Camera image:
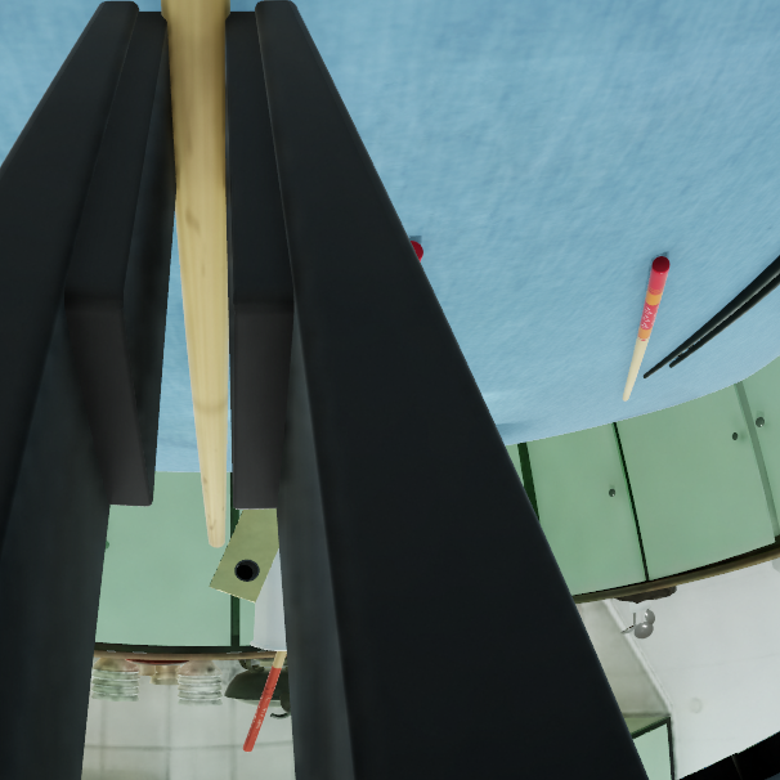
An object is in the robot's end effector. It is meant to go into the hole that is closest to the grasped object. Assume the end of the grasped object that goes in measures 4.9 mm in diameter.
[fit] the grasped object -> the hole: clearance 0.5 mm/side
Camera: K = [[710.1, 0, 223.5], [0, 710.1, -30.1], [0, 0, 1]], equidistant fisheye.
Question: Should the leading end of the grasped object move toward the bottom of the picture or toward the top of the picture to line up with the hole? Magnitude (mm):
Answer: Down, 7.1 mm

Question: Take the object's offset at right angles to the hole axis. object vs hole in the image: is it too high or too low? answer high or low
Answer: high

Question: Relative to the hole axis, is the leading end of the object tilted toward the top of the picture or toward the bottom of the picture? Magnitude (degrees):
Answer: Down, 15.6°

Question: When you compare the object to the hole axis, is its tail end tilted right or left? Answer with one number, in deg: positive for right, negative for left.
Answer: -0.4

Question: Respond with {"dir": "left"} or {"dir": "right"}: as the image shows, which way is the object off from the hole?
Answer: {"dir": "left"}

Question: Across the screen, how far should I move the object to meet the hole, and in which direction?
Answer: 8.0 mm to the right

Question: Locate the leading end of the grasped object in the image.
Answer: [216, 541]

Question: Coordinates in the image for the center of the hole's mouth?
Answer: [247, 570]

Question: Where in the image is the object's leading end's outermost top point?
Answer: [217, 534]

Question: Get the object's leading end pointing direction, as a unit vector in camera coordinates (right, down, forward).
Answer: [0.01, 0.91, 0.42]

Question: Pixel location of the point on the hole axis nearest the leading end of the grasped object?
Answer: [250, 567]

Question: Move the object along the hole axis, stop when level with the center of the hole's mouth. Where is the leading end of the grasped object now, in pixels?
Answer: [218, 548]
